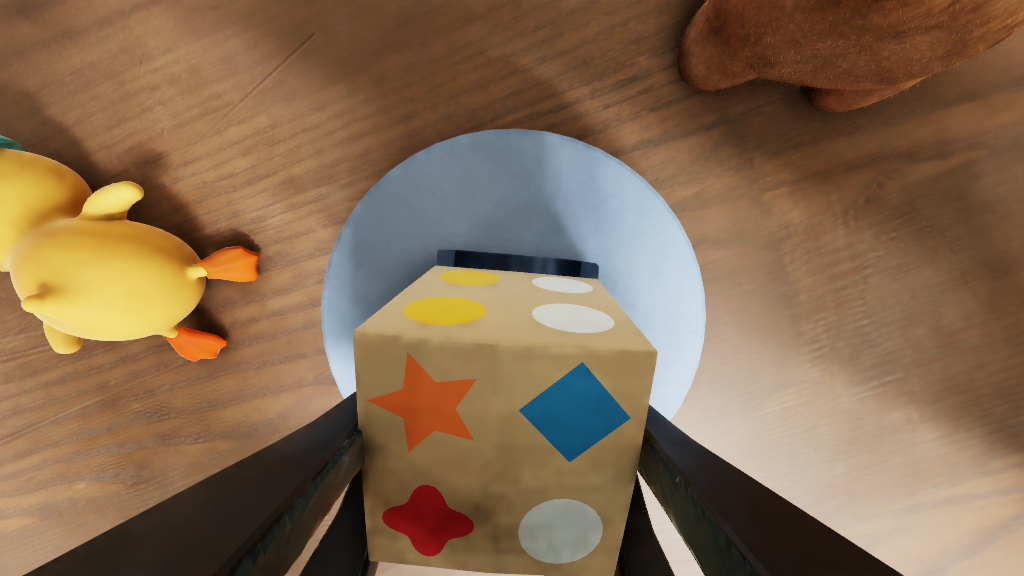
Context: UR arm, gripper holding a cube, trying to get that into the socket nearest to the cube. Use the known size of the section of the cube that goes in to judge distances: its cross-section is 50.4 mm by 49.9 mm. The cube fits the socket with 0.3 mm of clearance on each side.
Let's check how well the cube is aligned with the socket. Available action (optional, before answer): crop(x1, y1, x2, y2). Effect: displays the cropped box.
crop(370, 130, 690, 450)
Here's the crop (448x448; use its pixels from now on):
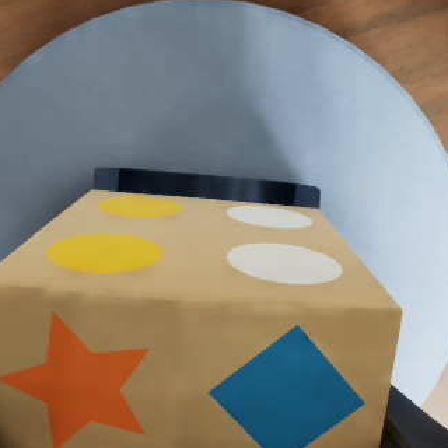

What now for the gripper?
Tilt the cube's tail end 5° nearer to the camera, pivoting on its leading end. Shift the cube 3.3 mm nearer to the camera. Then guide it straight in.
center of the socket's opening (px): (197, 285)
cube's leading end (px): (194, 302)
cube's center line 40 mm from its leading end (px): (185, 422)
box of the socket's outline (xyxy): [81, 162, 323, 397]
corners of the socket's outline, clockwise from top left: (93, 162), (323, 185), (291, 397), (81, 375)
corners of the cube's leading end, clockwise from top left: (89, 186), (318, 206), (287, 404), (85, 387)
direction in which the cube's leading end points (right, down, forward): [0.03, -0.28, 0.96]
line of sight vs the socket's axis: 19°
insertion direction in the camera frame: [0.03, -0.20, 0.98]
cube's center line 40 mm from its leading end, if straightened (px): (185, 403)
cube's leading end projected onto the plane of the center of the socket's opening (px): (194, 299)
